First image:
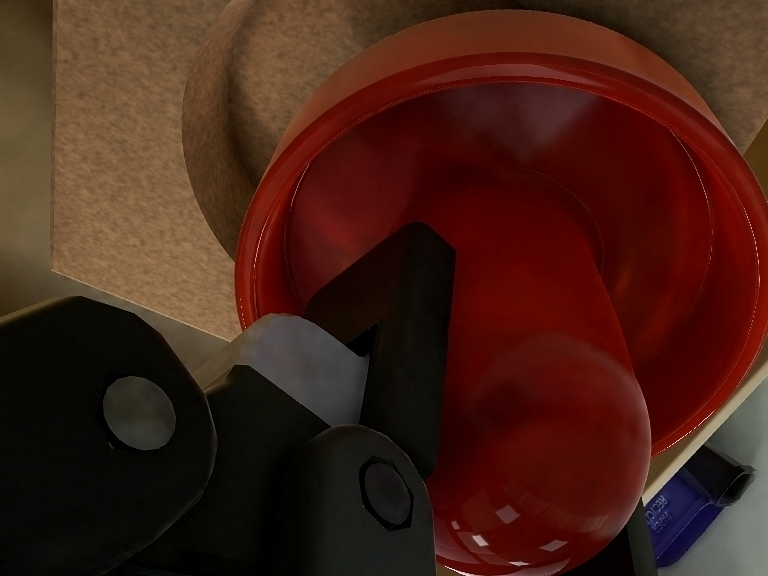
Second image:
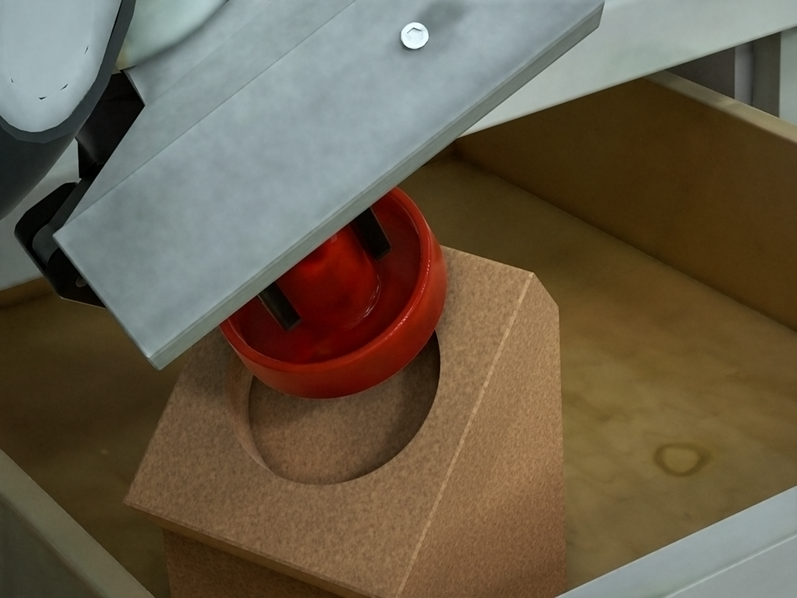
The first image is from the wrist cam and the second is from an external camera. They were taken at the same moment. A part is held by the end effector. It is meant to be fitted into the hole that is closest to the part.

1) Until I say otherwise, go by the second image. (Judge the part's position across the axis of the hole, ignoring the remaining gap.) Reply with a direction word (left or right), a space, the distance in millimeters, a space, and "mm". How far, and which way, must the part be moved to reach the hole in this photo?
left 6.9 mm
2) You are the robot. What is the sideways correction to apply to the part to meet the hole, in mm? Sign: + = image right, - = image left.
-6.9 mm
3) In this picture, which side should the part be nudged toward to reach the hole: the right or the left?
It should be nudged toward the left.
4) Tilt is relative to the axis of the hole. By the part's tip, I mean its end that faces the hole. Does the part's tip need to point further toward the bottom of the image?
No
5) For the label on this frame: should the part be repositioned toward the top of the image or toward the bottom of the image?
Bottom
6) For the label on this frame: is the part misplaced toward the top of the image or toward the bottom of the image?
Top
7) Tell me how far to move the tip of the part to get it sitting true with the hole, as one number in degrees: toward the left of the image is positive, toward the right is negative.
-2°
